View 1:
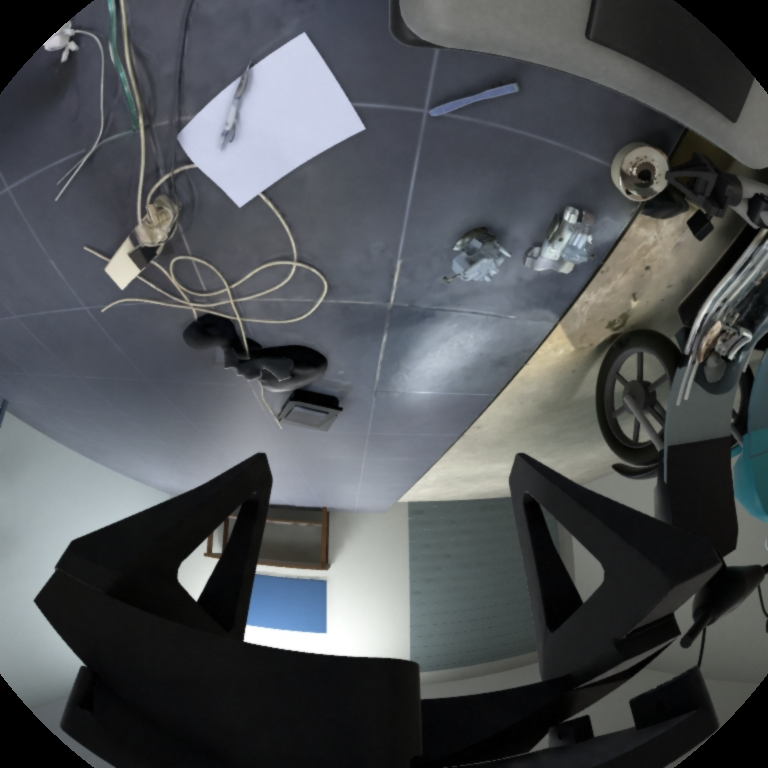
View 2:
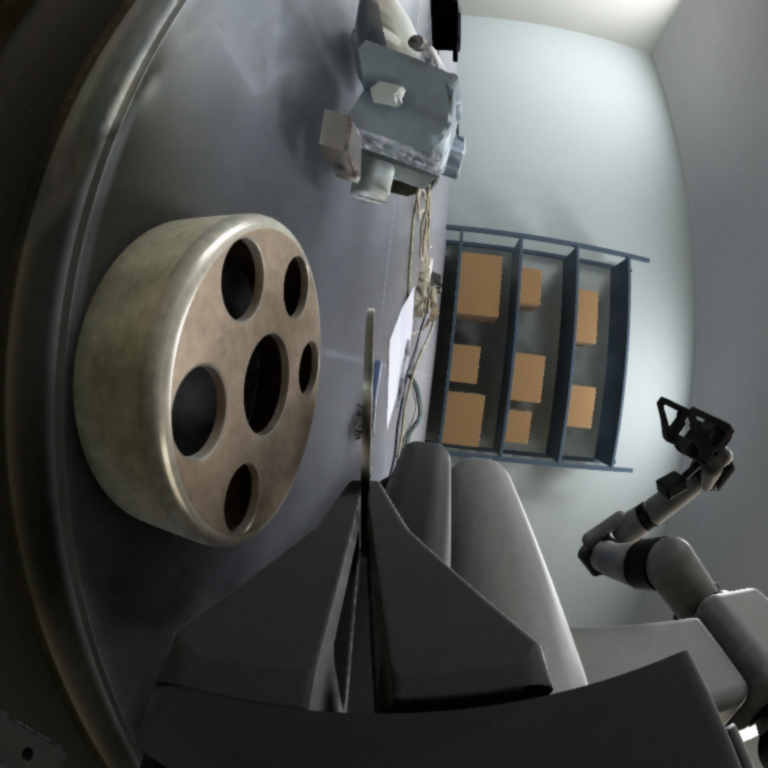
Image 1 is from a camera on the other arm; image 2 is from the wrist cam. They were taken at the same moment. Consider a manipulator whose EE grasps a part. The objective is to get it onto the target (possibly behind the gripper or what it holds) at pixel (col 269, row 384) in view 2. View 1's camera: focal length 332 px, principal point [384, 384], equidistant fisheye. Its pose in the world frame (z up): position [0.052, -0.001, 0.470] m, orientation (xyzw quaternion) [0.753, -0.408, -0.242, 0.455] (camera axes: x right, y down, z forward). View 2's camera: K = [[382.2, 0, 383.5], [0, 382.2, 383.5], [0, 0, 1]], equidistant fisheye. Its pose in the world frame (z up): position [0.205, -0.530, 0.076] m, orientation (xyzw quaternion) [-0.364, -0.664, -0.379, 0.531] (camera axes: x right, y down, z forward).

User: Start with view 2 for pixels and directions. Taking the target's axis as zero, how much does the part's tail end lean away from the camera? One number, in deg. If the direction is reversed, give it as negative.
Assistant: 10

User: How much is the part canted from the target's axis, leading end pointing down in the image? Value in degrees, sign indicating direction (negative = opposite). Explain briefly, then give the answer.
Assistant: Leading end at [365, 433]
10 mm back along its center line: [391, 433]
If it were straight, that would be at [391, 436]
The difference has a component of 3.0 px up in the image
At about 2.69 px/mm, that's 3.0 / 2.69 = 1.1 mm
Its tail end leans asin(1.1 / 10) = 6° that way, so its leading end points down in the image
Final answer: 6

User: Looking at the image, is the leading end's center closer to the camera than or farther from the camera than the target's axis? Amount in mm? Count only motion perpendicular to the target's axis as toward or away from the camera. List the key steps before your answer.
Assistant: View 2: leading end at [365, 433], target at [269, 384]
View 1: leading end at [646, 171], target at [645, 177]
Let g be the gap along the axis, d the offset away from view 2's camera, and s the offset downward in view 2
s ≈ 11.6 mm
In view 2 it looks 36.8 mm out along the axis: 0.9 g + 0.43 d - 0.02 s = 36.8
In view 1 it looks -4.2 mm out along the axis: 0.7 g - 0.71 d - 0.08 s = -4.2
Solving: g = 26.5 mm, d = 30.7 mm
Final answer: 30.7 mm farther
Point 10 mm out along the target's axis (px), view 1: [648, 180]
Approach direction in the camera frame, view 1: [-0.01, -0.88, 0.47]
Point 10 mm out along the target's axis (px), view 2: [299, 388]
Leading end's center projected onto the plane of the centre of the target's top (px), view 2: [299, 423]
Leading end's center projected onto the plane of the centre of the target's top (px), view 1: [637, 163]

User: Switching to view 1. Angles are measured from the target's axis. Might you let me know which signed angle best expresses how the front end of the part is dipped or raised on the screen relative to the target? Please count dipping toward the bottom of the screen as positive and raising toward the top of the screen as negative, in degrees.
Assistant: -7°

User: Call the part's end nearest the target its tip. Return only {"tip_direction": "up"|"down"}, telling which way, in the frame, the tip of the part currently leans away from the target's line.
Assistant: {"tip_direction": "up"}
